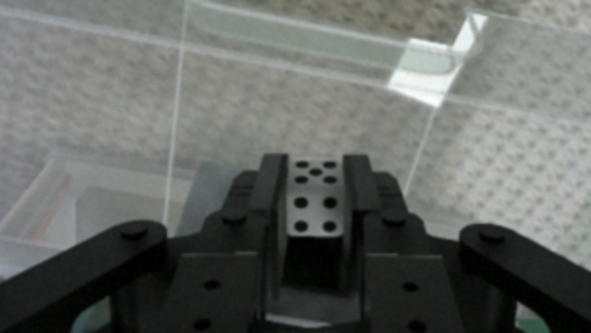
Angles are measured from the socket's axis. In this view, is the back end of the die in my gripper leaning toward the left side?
Yes
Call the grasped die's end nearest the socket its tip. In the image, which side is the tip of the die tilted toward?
Right
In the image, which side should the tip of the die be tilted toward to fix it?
Left
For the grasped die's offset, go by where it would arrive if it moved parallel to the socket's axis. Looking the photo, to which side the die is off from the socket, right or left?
Left
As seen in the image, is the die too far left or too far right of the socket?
Too far left
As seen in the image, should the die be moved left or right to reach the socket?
Right
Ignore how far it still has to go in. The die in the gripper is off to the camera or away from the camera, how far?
Away from the camera, 5.8 mm.
